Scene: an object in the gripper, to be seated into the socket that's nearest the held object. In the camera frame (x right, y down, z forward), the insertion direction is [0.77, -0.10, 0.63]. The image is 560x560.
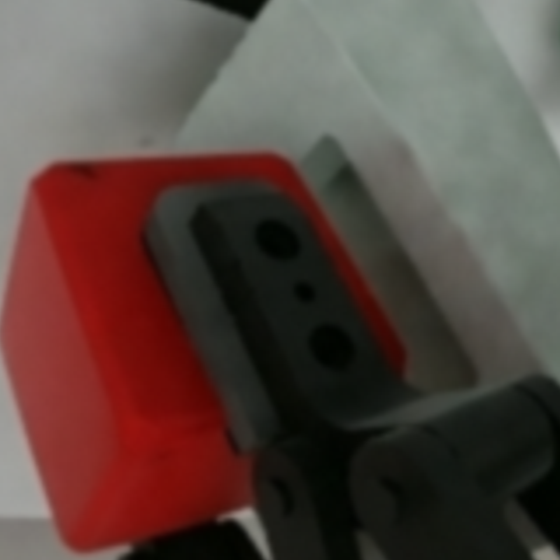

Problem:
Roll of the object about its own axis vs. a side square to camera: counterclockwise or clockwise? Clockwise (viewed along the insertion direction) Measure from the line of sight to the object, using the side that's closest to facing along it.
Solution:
Counterclockwise
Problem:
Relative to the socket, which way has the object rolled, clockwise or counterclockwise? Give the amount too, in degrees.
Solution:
Counterclockwise, 8°
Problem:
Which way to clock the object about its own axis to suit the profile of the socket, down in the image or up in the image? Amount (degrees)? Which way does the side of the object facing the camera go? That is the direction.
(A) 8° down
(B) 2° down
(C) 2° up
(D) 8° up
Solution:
A
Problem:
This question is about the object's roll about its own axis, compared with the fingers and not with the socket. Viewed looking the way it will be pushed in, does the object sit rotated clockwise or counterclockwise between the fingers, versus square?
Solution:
counterclockwise
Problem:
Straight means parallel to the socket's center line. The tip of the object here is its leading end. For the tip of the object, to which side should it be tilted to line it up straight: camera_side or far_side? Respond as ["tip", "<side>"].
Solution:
["tip", "far_side"]
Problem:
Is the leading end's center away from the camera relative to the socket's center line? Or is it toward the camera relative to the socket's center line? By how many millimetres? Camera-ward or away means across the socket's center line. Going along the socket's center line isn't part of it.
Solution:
Toward, 0.4 mm
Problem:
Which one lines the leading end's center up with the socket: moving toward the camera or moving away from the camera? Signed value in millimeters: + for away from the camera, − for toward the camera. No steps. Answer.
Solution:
0.4
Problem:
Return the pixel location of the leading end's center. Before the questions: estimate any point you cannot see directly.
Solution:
[293, 330]
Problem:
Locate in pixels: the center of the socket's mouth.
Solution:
[318, 323]
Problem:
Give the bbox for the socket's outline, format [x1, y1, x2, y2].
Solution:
[199, 128, 484, 488]
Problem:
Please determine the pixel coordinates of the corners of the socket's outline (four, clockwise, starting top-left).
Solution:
[329, 128], [484, 383], [306, 488], [199, 278]
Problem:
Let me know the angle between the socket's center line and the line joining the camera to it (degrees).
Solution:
46°
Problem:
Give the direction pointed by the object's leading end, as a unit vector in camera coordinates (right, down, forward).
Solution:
[0.86, -0.07, 0.51]
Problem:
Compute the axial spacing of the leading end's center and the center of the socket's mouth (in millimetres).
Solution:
7.0 mm
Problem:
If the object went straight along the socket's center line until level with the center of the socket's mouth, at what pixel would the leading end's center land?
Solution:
[320, 322]
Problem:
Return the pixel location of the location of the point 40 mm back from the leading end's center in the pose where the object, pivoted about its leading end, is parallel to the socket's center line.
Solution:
[105, 384]
